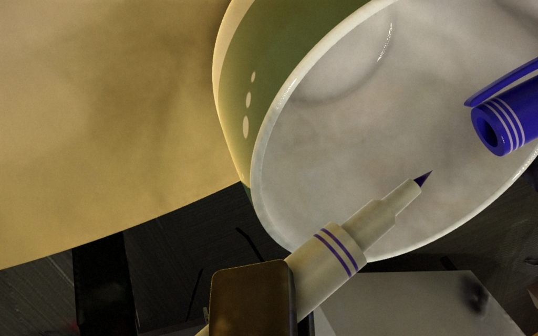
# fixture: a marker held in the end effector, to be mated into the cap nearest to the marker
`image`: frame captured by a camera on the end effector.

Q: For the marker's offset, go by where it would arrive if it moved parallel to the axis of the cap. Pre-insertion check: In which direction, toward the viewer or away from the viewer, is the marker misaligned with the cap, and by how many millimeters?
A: Toward the viewer, 8.7 mm

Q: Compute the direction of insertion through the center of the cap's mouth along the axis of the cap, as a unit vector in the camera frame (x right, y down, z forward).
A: [0.88, -0.47, -0.05]

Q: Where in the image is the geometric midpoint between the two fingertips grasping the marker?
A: (263, 288)

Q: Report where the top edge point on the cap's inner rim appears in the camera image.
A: (478, 117)

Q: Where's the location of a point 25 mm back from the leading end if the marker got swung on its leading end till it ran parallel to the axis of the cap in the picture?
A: (359, 208)

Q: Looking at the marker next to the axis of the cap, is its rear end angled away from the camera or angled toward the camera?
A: toward

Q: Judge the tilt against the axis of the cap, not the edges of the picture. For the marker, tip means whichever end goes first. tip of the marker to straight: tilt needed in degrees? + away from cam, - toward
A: -13°

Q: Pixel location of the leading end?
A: (433, 169)

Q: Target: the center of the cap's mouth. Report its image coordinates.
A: (487, 132)

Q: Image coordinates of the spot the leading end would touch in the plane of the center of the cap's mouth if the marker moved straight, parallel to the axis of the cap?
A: (500, 134)

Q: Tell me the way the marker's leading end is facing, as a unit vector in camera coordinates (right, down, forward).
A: [0.77, -0.60, 0.19]

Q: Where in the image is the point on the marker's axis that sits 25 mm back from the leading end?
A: (372, 221)
